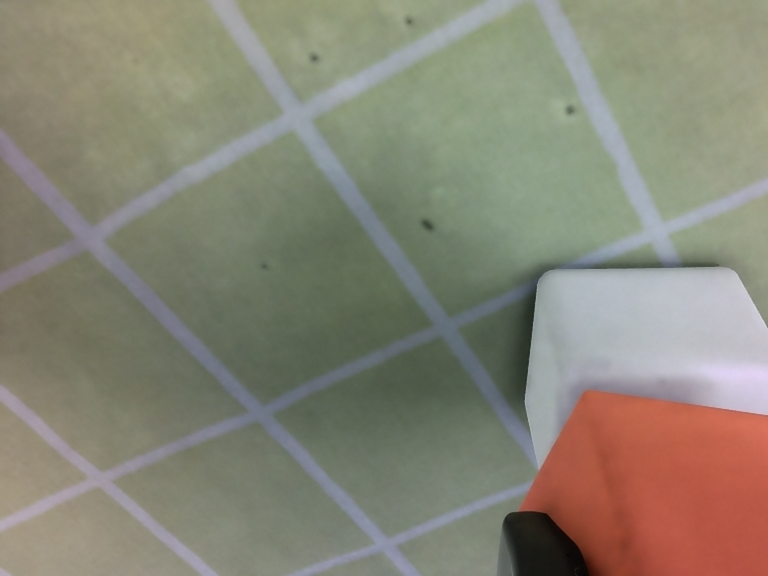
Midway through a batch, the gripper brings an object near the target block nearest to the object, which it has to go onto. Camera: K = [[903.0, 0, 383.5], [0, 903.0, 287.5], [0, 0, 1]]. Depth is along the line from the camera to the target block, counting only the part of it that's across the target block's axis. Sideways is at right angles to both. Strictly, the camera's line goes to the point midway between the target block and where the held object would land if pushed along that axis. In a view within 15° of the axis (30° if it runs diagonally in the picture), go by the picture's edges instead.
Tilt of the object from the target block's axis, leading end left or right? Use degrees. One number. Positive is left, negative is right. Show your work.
Leading end at (654, 486)
10 mm back along its center line: (674, 549)
If it were straight, that would be at (674, 545)
The difference has a component of 1.5 px left
At about 7.85 px/mm, that's 1.5 / 7.85 = 0.2 mm
Its back end leans asin(0.2 / 10) = 1° that way, so its leading end points right
So: -1

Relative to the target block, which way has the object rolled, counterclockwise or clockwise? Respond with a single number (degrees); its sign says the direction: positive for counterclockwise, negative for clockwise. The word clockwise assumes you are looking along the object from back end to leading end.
-14

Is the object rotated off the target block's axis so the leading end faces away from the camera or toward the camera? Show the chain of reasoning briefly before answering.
If it were straight, the object would be seen about 51° from end-on
It's seen about 56° from end-on
Its back end leans 56 - 51 = 5° away from the camera, so its leading end points toward the camera
So: Toward

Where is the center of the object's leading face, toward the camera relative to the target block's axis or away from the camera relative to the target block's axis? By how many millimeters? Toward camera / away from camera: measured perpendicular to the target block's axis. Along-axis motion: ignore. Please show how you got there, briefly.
Leading end at (654, 486), target block at (664, 449)
Gap along the axis ≈ 12.8 mm
Pushed straight on, it lands at (633, 420)
Its miss has a component of 36.3 px toward the camera
Scale that way ≈ 4.48 px/mm
Offset = 36.3 / 4.48 = 8.1 mm
So: 8.1 mm toward

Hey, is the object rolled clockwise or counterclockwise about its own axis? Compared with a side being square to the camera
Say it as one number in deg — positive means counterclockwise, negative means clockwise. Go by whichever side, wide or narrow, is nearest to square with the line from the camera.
-34

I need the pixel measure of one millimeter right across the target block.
6.6

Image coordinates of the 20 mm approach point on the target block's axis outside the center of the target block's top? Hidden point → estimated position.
(702, 557)

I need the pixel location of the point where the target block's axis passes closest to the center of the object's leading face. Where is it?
(687, 515)
